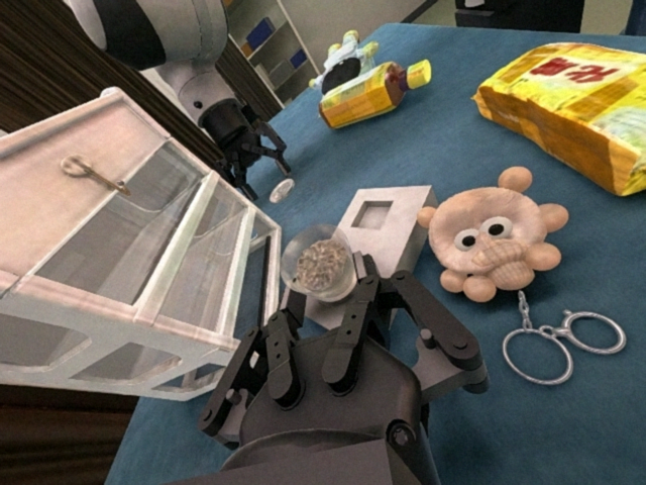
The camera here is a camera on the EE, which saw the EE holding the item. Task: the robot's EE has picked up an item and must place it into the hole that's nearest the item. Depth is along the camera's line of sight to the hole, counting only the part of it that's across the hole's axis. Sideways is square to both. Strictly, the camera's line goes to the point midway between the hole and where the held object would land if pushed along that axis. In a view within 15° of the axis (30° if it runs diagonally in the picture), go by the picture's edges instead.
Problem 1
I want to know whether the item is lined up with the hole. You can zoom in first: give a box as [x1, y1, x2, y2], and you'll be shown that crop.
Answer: [280, 230, 390, 340]
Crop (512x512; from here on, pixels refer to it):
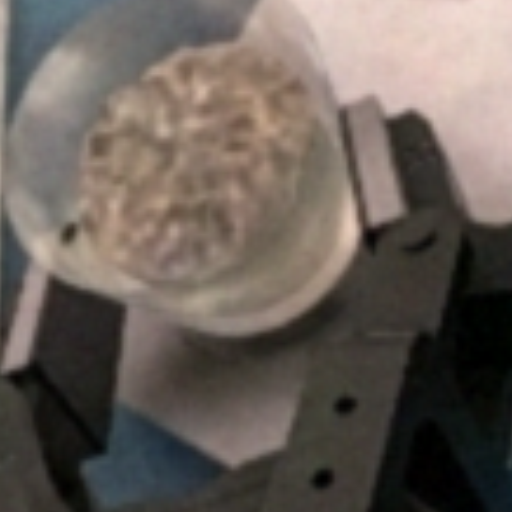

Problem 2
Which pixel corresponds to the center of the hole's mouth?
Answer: x=269, y=232

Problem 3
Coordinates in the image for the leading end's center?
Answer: x=250, y=216

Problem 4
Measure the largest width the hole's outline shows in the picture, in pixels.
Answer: 259

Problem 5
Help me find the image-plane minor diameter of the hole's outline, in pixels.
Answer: 194

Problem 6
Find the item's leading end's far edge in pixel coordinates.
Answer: x=178, y=153

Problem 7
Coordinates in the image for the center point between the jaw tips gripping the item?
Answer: x=225, y=215

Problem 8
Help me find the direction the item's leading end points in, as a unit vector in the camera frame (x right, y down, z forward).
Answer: [0.43, 0.52, 0.74]

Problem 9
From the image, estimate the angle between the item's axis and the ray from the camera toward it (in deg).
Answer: 34.0

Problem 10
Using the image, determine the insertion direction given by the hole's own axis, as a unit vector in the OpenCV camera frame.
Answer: [0.55, 0.55, 0.63]

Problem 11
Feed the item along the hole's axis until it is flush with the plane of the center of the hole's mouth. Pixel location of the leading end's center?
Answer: x=269, y=233

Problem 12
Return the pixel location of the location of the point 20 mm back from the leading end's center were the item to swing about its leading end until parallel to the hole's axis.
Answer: x=192, y=166

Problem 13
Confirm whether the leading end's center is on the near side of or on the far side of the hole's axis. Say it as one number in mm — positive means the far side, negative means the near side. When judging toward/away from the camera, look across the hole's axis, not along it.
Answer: 0

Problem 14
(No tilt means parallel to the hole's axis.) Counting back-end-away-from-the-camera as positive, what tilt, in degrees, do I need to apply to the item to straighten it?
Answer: 9.4 degrees

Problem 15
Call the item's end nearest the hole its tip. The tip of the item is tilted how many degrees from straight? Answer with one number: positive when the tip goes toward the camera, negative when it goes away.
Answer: -9.4°
